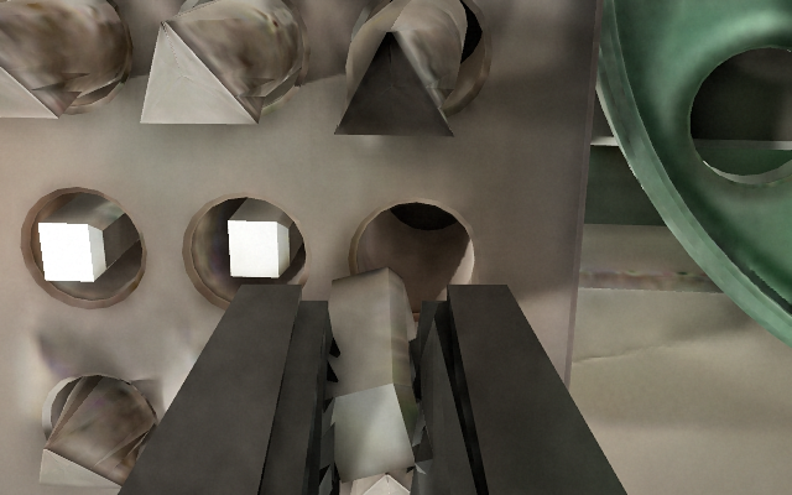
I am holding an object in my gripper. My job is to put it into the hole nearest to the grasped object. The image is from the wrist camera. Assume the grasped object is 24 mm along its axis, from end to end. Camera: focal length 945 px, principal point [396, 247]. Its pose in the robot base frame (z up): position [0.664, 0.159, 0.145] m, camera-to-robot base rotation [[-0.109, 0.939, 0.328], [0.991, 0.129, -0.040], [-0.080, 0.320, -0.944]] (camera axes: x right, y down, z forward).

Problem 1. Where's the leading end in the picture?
[374, 303]
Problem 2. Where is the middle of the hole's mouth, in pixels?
[414, 260]
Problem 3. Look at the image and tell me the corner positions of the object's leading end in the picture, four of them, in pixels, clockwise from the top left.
[332, 280], [399, 263], [416, 325], [350, 341]
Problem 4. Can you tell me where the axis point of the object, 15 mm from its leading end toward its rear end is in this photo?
[374, 375]
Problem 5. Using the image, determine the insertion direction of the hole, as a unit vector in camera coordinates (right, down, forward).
[0.08, -0.32, 0.94]
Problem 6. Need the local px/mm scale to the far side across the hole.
9.5
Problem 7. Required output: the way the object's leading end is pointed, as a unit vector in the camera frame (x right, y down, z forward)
[-0.02, -0.29, 0.96]
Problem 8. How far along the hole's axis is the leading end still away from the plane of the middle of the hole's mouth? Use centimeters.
1.21 cm
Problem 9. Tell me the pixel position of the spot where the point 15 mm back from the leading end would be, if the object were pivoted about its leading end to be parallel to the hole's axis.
[353, 380]
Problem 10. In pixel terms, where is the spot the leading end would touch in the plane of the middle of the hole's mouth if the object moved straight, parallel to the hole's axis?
[386, 257]
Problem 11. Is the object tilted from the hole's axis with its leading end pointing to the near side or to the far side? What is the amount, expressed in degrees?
Far side, 3°
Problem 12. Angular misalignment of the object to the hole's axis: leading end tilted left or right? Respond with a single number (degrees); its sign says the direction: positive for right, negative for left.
-5
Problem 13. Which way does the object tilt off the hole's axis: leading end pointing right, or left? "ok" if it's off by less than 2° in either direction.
Left
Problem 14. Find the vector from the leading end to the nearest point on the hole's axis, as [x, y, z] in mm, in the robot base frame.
[0.0, 2.8, 0.0]
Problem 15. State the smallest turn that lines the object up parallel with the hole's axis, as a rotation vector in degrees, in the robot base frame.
[5, 2, 0]
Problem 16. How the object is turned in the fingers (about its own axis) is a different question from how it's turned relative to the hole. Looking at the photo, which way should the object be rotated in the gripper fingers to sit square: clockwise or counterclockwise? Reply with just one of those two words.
clockwise
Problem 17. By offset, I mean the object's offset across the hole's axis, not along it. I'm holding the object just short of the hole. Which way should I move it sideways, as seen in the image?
Right.
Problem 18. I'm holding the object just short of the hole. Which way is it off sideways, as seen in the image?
Left.
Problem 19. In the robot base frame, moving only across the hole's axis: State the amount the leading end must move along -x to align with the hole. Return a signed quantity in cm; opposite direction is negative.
0.00
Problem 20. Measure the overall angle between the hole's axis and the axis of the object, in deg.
6°
